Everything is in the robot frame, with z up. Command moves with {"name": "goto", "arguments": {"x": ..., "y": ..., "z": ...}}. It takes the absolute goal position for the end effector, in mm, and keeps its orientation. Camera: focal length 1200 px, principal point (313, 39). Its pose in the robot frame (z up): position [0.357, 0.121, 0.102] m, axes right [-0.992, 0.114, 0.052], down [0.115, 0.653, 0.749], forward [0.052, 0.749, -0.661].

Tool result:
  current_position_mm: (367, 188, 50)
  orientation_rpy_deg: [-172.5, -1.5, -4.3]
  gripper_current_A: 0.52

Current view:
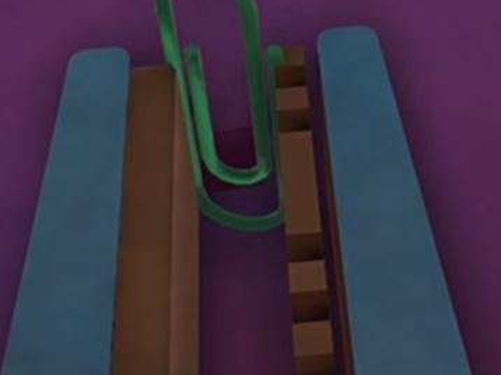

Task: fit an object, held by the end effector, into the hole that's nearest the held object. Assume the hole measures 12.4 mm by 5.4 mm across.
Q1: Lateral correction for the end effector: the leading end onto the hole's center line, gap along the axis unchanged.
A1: {"name": "goto", "arguments": {"x": 371, "y": 187, "z": 44}}

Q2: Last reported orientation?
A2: [-172.5, -1.5, -4.3]
